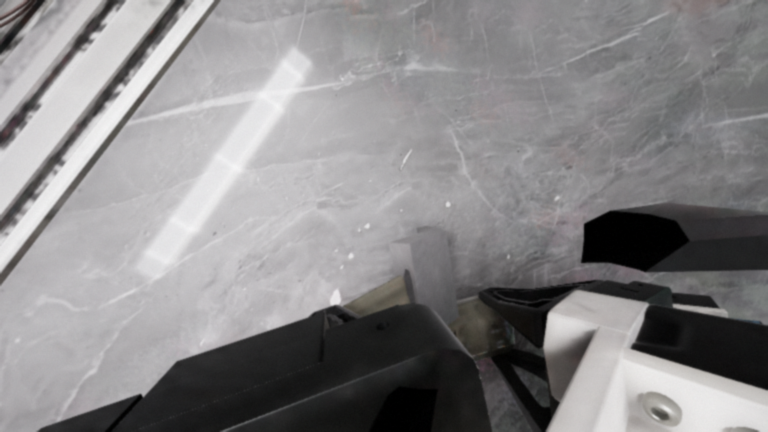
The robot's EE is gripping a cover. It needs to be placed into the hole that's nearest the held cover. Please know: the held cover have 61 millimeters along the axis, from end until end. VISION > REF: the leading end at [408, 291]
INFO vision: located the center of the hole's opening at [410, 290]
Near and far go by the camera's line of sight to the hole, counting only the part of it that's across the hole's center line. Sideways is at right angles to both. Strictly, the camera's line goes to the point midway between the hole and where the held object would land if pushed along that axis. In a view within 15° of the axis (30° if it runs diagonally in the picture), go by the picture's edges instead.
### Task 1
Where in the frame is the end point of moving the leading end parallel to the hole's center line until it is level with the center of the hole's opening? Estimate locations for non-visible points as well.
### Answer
[409, 290]
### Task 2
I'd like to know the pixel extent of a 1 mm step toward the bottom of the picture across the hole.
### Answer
1.7
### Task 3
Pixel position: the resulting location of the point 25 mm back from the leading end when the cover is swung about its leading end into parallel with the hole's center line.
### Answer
[376, 308]
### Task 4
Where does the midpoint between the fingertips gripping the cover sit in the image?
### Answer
[334, 334]
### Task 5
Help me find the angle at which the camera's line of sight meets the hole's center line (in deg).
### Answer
51 degrees
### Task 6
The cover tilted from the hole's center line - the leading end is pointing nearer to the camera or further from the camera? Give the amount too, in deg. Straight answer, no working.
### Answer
Nearer, 10 degrees
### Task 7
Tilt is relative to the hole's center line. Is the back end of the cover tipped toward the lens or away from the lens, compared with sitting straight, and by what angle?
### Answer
Away from the lens, 10°
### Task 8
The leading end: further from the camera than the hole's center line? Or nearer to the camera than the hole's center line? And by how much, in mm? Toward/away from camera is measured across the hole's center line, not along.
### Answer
0 mm
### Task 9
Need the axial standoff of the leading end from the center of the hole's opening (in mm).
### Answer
1 mm
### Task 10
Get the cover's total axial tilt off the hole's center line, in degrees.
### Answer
10 degrees
